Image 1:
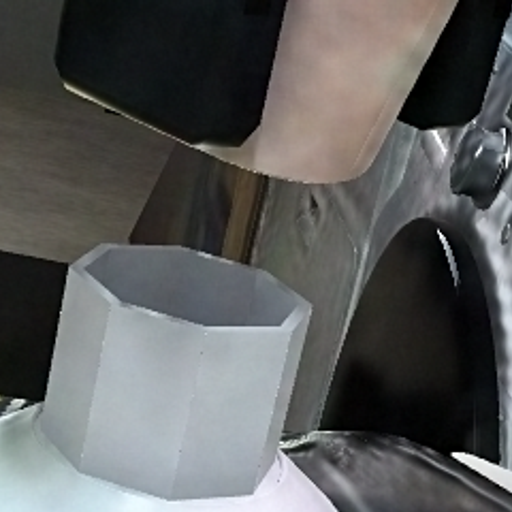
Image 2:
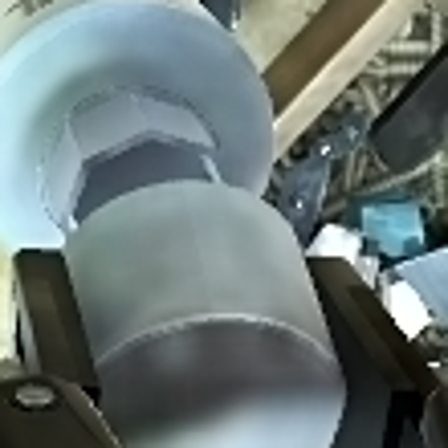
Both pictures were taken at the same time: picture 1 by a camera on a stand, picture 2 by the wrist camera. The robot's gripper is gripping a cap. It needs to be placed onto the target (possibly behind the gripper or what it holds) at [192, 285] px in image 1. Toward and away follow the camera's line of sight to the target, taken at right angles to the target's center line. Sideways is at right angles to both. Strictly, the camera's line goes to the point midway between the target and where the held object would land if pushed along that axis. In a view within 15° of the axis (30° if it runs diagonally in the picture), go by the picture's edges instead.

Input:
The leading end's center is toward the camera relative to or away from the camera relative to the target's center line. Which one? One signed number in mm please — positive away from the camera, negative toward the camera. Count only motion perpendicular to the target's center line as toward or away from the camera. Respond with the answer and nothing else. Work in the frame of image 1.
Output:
-0.5

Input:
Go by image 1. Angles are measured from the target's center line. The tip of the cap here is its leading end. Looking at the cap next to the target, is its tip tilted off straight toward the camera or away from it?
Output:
Its tip is tilted off away from the camera.

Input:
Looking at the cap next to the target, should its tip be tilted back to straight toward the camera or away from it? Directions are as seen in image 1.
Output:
Its tip should be tilted back toward the camera.
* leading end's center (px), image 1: x=231, y=92
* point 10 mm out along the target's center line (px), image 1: x=210, y=197
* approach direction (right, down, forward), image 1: [-0.20, 0.89, 0.41]
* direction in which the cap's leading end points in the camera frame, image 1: [-0.39, 0.73, 0.56]
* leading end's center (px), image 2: x=175, y=279
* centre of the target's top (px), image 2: x=151, y=218
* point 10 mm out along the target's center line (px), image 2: x=163, y=244
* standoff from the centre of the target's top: 21.4 mm
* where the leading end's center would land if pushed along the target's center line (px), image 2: x=147, y=219
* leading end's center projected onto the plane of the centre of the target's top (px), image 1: x=191, y=286
